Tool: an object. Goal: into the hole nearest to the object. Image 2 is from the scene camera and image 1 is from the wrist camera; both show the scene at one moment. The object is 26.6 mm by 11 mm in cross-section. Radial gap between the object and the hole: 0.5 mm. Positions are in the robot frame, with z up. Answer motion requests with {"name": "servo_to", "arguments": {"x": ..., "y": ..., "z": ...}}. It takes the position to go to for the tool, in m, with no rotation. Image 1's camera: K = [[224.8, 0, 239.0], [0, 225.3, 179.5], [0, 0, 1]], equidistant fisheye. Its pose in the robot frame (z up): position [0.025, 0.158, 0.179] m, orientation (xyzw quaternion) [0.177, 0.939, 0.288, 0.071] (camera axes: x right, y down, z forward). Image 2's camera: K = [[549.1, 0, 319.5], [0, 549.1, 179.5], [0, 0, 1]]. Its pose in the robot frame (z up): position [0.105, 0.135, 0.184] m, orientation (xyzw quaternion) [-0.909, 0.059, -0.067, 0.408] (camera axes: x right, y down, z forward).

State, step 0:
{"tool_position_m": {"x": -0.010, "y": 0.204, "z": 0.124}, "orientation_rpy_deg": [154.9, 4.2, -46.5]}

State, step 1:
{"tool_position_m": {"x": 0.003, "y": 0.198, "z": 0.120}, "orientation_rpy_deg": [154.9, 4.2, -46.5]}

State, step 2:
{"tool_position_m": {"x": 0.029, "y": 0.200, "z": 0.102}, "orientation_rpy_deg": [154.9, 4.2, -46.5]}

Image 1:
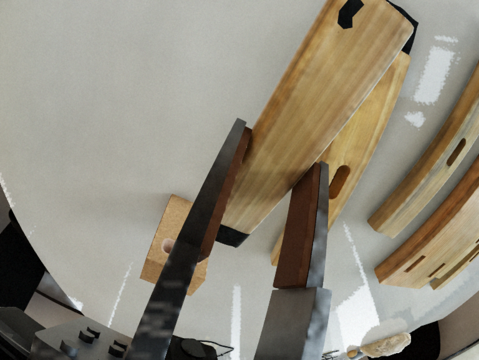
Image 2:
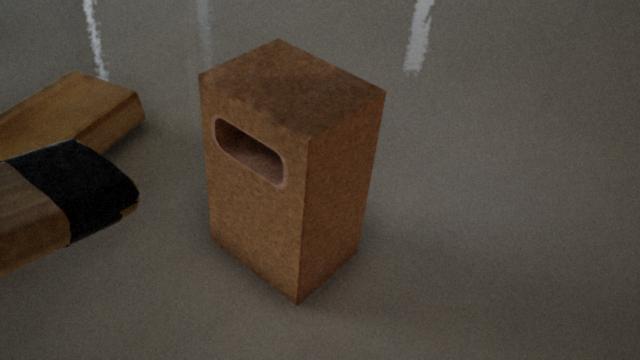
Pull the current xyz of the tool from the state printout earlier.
{"x": 0.029, "y": 0.200, "z": 0.102}
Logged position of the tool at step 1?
{"x": 0.003, "y": 0.198, "z": 0.120}
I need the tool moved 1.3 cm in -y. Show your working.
Now at {"x": 0.029, "y": 0.200, "z": 0.102}
Move by {"x": 0.000, "y": -0.013, "z": 0.000}
x: 0.029 + 0.000 = 0.029
y: 0.200 - 0.013 = 0.187
z: 0.102 + 0.000 = 0.102
Answer: {"name": "servo_to", "arguments": {"x": 0.029, "y": 0.187, "z": 0.102}}
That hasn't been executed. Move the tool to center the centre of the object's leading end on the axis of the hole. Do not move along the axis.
{"name": "servo_to", "arguments": {"x": 0.038, "y": 0.190, "z": 0.097}}
